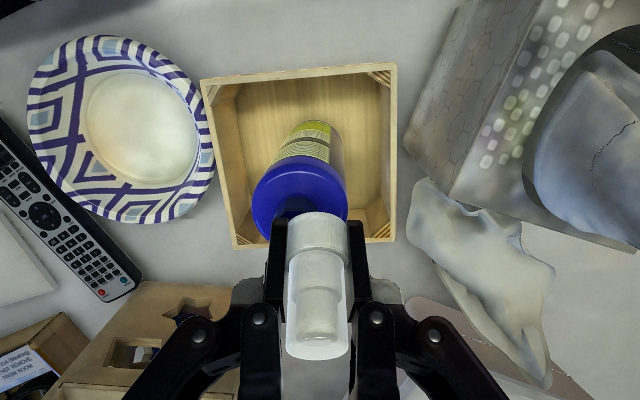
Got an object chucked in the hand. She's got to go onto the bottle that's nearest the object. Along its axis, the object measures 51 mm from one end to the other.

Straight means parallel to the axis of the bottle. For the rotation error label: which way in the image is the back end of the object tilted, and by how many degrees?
Right, 7°
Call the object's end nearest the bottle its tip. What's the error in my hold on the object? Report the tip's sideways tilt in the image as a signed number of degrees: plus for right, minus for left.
-7°
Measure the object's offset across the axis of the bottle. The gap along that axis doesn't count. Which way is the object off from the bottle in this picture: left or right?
right
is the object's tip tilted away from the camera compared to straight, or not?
no
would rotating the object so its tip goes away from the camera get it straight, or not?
yes
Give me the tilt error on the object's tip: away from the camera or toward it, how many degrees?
Toward the camera, 25°
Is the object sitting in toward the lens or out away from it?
in
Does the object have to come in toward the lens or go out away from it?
out
